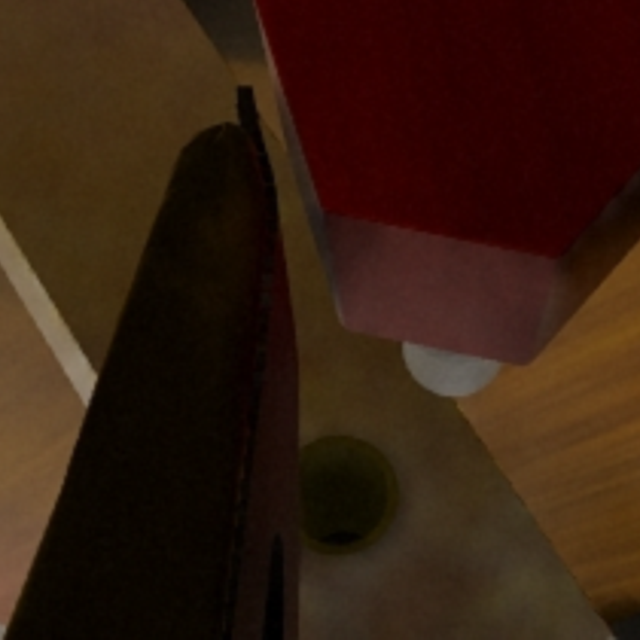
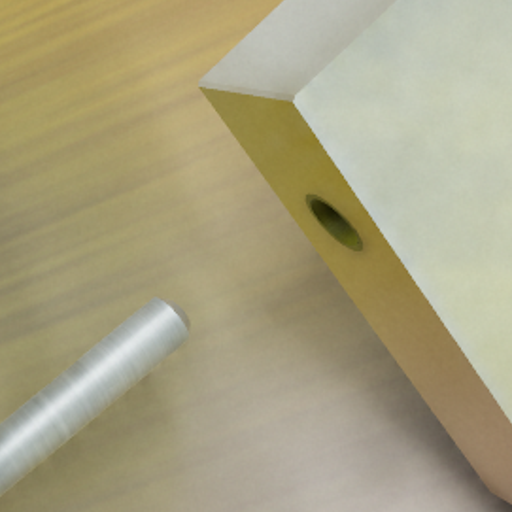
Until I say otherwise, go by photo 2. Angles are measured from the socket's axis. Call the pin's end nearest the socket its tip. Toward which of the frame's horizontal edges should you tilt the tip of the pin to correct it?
Toward the top edge
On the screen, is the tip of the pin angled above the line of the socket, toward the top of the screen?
No
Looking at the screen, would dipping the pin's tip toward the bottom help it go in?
No
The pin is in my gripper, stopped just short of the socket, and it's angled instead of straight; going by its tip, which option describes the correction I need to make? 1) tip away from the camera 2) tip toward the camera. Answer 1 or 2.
2
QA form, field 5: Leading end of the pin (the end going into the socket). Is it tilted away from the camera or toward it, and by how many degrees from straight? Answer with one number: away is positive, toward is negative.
8°
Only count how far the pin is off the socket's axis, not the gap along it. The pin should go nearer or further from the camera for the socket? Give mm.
Nearer, 9.6 mm.
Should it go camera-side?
Yes.
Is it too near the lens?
No
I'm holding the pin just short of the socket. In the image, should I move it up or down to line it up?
down
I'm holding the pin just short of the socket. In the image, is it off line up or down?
up
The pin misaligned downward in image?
No
